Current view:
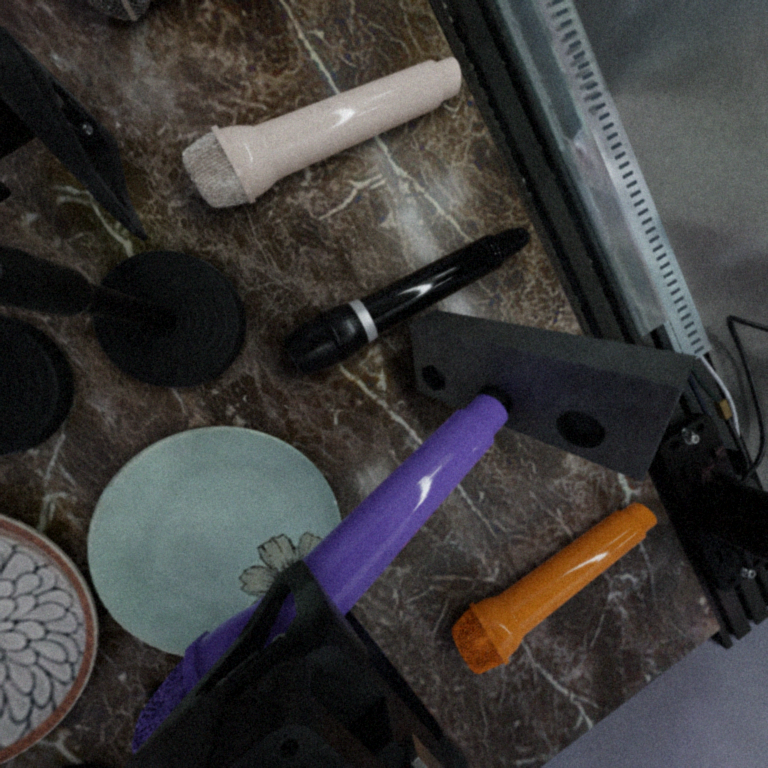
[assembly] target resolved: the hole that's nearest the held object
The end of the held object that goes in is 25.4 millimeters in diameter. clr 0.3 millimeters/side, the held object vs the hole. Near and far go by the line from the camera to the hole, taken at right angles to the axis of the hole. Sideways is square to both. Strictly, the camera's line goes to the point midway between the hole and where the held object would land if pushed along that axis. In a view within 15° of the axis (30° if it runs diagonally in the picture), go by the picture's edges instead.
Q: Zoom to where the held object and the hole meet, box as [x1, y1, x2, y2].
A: [390, 380, 530, 520]
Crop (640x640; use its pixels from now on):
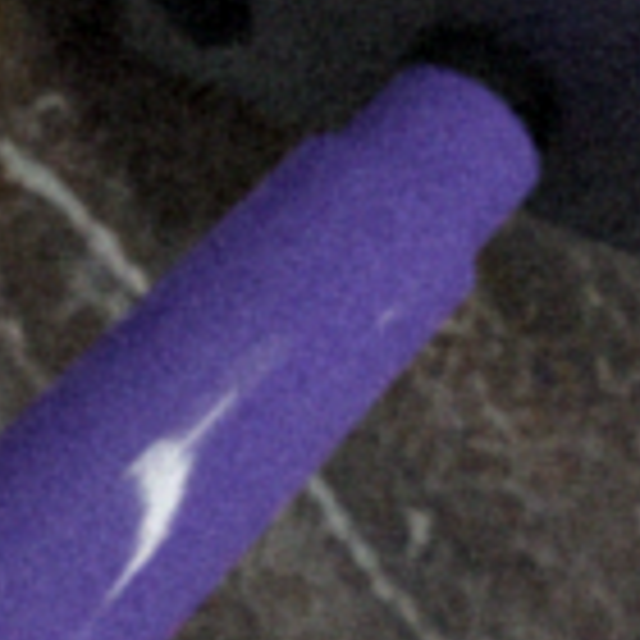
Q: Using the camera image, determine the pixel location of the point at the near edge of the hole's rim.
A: x=524, y=44
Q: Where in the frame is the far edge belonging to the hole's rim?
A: x=437, y=132
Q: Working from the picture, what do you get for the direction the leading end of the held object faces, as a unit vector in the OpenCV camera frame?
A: [0.72, -0.59, 0.37]
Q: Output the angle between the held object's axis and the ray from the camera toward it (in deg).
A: 58°
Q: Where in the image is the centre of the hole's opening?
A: x=478, y=90
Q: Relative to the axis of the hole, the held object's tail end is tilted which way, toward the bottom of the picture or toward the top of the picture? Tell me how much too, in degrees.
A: down, 1°
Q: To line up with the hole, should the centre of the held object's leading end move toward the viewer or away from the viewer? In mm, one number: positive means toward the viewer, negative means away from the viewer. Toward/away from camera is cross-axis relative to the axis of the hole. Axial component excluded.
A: 0
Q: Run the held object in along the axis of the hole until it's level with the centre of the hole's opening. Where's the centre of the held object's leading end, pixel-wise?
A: x=493, y=102
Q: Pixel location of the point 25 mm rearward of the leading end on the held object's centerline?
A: x=364, y=236
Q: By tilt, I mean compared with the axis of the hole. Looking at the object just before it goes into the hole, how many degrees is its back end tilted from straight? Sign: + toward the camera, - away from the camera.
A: -12°
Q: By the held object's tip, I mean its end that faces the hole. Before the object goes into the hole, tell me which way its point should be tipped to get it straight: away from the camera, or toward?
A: Away
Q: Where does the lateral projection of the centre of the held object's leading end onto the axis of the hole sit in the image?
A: x=451, y=117
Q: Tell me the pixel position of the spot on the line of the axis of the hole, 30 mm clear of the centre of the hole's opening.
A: x=371, y=196
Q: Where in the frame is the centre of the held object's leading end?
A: x=466, y=128
